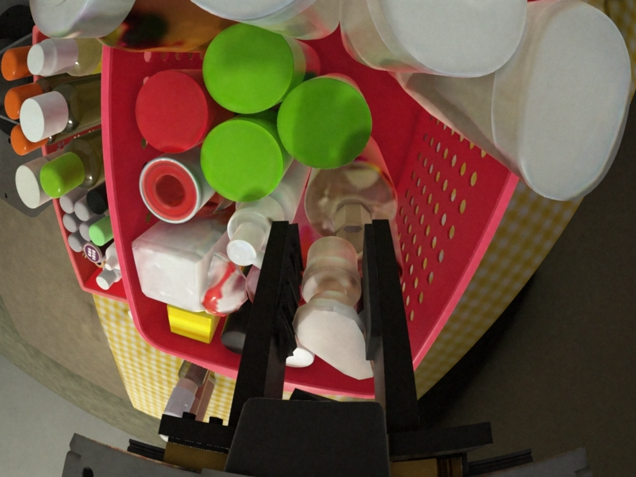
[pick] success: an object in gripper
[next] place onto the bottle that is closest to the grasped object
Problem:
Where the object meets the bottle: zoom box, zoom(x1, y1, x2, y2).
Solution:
zoom(250, 220, 420, 390)
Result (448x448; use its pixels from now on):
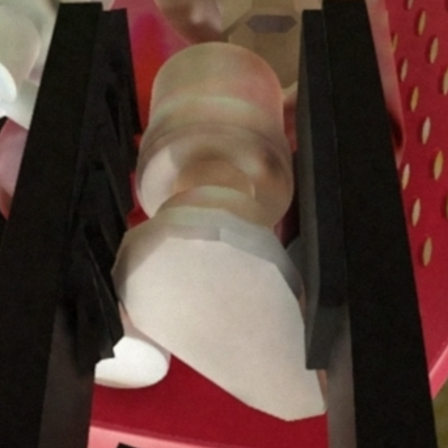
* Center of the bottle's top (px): (271, 53)
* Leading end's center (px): (217, 98)
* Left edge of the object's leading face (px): (152, 95)
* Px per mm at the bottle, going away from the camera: 4.6
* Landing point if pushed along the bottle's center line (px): (219, 75)
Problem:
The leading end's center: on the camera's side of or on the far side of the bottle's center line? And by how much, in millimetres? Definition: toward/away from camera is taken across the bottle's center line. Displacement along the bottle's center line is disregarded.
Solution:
Far side, 5 mm
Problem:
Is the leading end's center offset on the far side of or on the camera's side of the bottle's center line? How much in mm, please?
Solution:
Far side, 5 mm
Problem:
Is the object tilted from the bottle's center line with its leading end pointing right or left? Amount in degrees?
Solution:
Left, 1 deg
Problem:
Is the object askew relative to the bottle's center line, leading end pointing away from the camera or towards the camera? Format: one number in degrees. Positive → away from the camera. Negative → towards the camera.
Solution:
0
